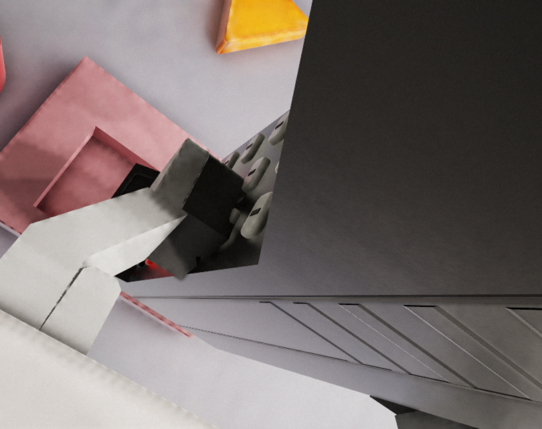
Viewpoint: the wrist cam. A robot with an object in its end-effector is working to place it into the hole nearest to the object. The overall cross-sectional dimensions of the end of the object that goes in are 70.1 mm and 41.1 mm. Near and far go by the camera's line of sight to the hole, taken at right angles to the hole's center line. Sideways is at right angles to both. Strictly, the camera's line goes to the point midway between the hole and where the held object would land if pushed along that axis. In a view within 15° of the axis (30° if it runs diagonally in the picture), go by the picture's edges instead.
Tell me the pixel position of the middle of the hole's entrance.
(139, 213)
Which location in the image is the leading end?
(173, 262)
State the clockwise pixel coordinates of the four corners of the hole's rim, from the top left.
(95, 125), (227, 220), (181, 300), (32, 205)
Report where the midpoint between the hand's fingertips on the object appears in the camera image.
(322, 256)
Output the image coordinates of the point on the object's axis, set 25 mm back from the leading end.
(191, 258)
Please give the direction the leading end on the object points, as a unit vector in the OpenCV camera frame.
[-0.39, 0.17, 0.90]
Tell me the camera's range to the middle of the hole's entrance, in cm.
18.9 cm
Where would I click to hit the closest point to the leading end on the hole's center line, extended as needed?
(143, 210)
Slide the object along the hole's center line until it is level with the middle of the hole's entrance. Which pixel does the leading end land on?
(167, 264)
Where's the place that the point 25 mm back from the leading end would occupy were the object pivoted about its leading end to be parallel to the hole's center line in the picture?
(192, 259)
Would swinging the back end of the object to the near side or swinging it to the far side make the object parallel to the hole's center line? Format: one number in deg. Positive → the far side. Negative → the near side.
+1
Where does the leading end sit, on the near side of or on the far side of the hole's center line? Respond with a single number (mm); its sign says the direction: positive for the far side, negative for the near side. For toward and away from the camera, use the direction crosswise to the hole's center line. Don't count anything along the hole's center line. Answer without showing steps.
+2.4
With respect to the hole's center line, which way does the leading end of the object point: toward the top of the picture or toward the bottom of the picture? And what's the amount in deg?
1° down
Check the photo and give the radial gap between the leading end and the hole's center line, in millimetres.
25.1
